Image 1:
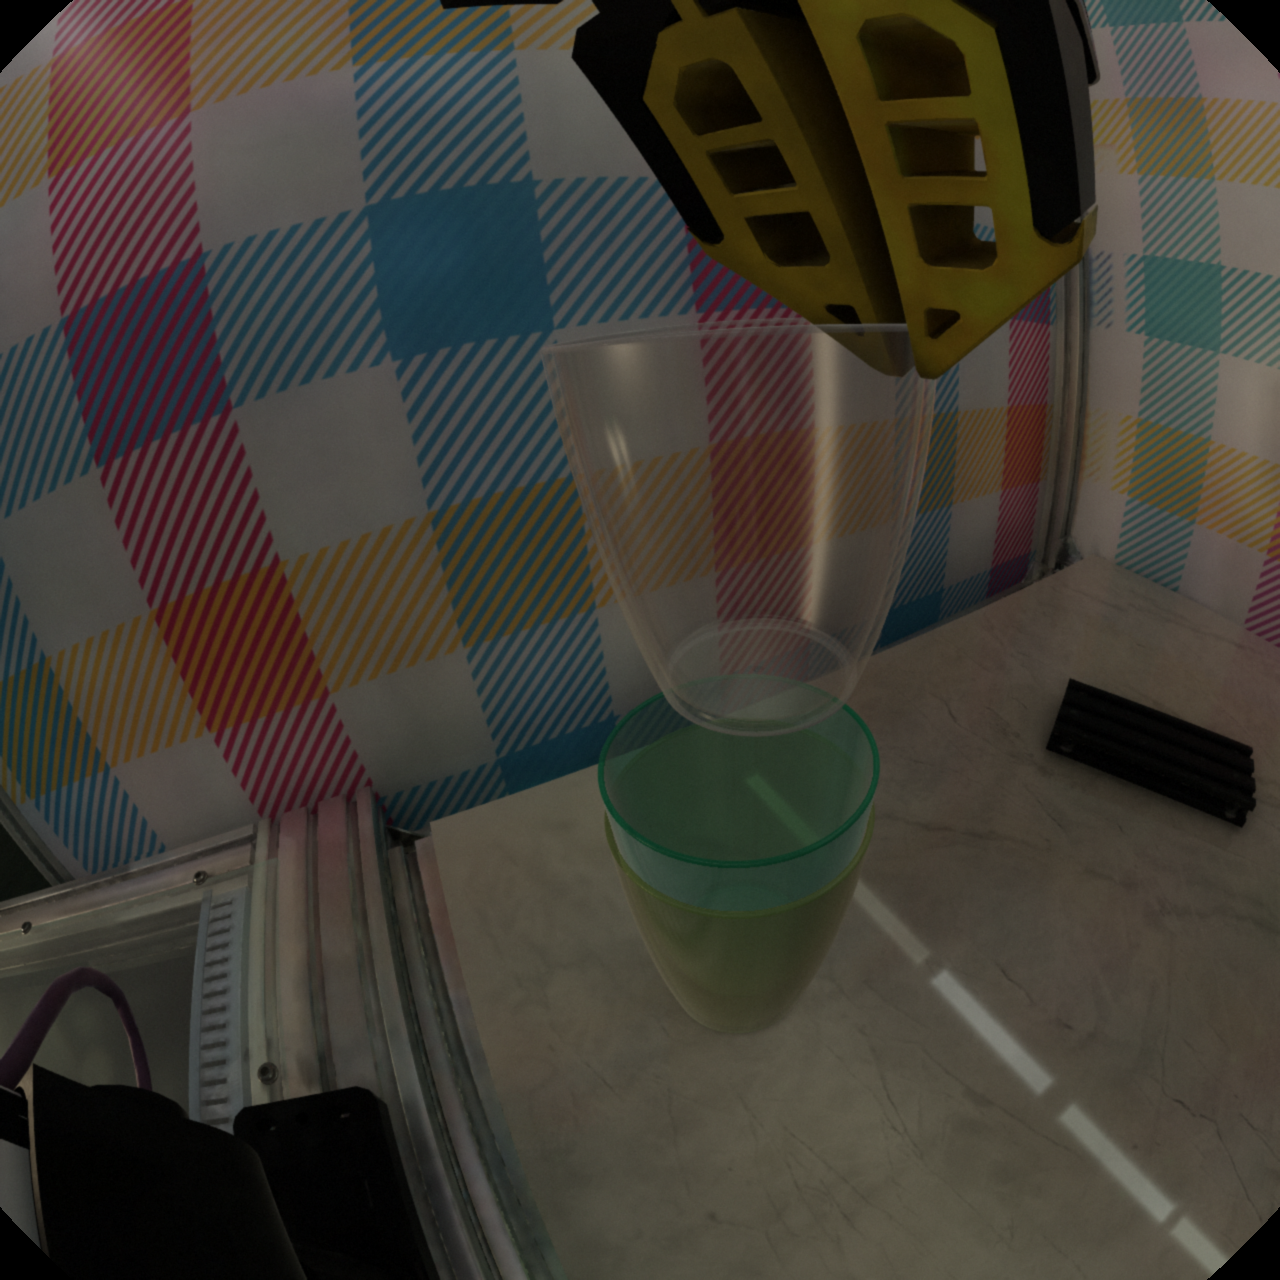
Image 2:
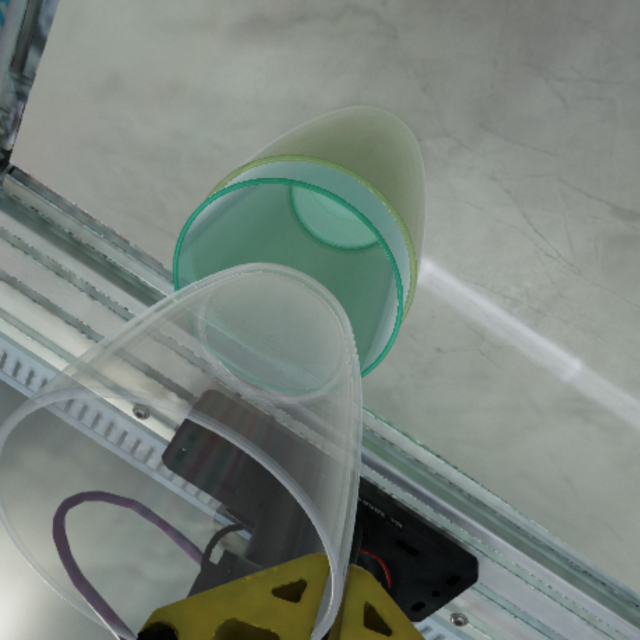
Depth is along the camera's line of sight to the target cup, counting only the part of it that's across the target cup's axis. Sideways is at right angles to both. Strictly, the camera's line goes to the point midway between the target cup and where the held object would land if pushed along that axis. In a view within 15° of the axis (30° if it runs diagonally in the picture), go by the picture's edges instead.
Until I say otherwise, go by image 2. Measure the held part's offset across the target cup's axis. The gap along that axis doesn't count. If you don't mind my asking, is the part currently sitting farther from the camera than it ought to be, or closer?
closer
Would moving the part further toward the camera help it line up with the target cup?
No
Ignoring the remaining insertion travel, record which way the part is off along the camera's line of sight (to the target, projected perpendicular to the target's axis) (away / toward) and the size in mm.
Toward, 3.7 mm
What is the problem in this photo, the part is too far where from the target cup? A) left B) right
B
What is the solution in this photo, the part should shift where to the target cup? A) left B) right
A
